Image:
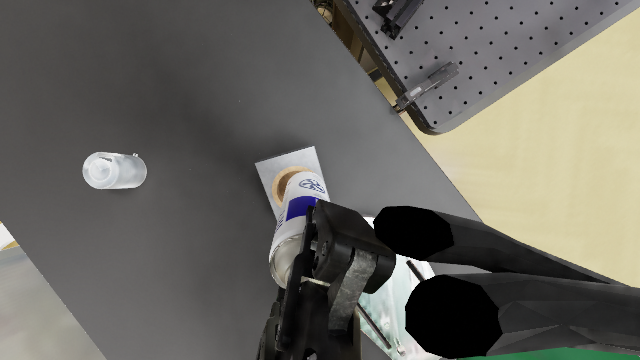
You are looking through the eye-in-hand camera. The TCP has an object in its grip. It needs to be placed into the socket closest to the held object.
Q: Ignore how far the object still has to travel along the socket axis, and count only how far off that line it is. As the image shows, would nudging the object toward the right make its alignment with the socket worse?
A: Yes
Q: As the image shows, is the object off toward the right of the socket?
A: Yes
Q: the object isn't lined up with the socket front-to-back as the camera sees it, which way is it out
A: forward, toward the camera
